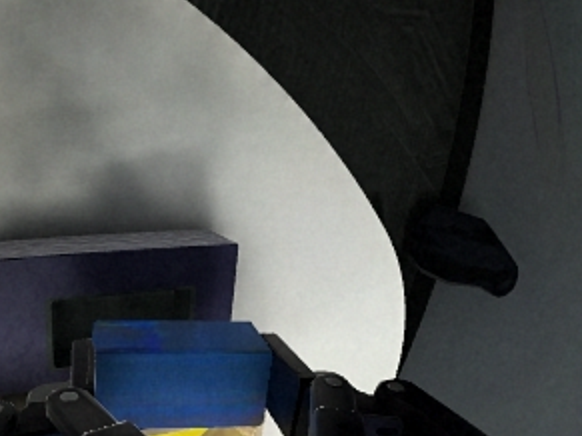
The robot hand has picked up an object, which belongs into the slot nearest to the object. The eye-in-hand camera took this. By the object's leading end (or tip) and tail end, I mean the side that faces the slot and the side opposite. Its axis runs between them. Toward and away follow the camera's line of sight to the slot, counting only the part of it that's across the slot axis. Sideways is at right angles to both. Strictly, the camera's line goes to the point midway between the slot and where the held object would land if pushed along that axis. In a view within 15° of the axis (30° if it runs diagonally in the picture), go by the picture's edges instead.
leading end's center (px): [173, 356]
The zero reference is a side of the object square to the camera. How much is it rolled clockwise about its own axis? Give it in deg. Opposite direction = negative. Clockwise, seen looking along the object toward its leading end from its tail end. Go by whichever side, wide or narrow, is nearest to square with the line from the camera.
17
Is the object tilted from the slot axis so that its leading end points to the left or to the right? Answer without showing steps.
right
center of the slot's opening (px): [123, 328]
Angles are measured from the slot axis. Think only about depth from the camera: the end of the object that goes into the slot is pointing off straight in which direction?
Away from the camera
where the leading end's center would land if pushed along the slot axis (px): [147, 328]
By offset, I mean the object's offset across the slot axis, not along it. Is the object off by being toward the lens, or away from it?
Away from the lens, 7.8 mm.
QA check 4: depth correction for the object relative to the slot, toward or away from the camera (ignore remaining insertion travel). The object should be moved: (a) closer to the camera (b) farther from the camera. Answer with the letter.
a
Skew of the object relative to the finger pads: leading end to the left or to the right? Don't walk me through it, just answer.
right
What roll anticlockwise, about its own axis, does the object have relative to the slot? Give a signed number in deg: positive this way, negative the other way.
0
